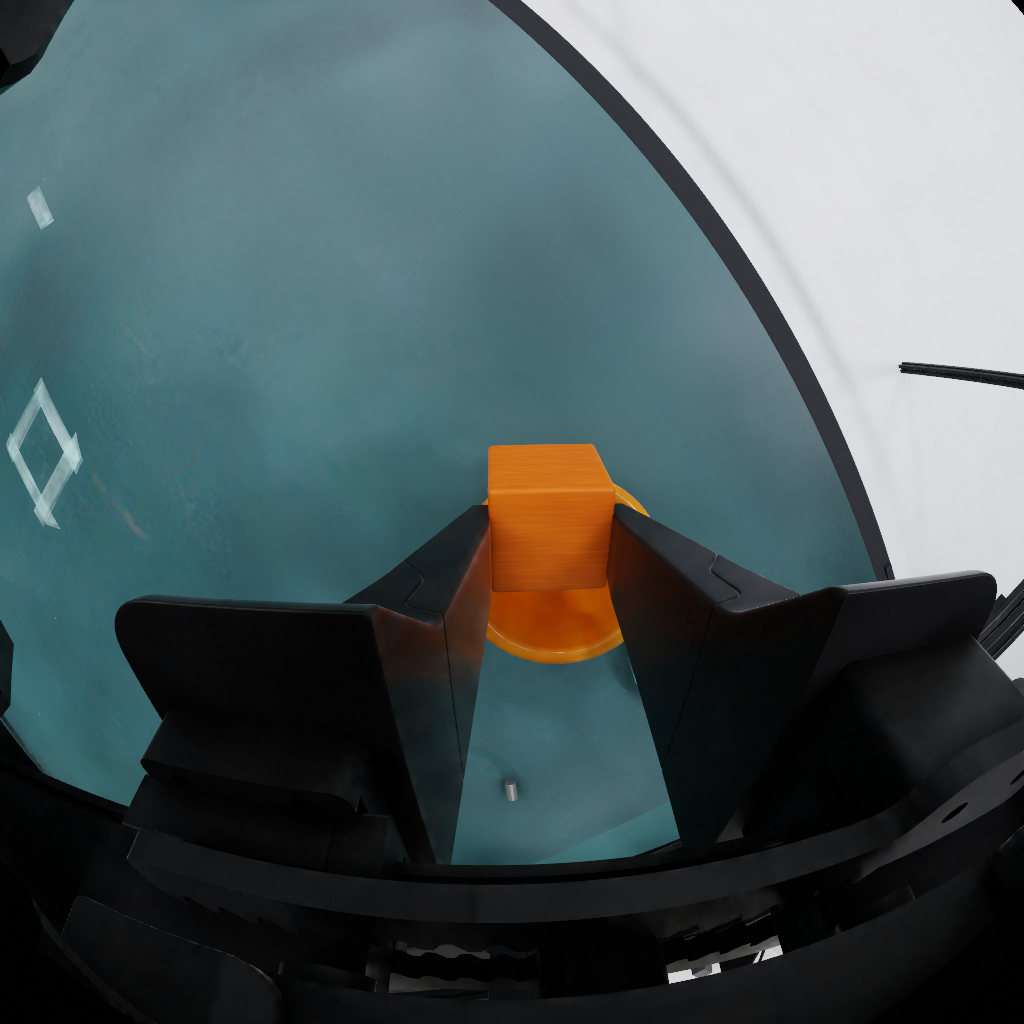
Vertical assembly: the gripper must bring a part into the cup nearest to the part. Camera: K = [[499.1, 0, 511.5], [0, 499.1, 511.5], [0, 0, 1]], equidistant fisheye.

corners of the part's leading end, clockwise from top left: (488, 444), (593, 442), (587, 531), (491, 534)
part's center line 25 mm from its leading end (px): (551, 543)
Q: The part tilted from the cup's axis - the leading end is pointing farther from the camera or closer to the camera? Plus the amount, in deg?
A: closer, 12°
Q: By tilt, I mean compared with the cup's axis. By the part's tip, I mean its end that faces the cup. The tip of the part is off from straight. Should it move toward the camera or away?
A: away
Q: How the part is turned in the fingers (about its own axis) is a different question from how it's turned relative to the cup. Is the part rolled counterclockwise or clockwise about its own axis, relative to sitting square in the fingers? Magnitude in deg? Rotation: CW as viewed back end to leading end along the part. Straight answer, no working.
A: 0°
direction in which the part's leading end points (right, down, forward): [-0.04, -0.48, 0.88]
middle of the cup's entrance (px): (560, 578)
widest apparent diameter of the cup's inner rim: 180 px
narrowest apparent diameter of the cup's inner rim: 163 px
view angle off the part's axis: 27°
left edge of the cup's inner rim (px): (471, 588)
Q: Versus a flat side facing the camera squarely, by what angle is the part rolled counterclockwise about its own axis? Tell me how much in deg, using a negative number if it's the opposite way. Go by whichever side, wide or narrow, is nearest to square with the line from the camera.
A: -11
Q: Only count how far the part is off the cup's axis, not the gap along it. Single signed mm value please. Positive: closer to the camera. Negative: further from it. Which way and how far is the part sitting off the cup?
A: 27.5
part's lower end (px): (540, 490)
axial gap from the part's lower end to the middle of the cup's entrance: 6.4 mm
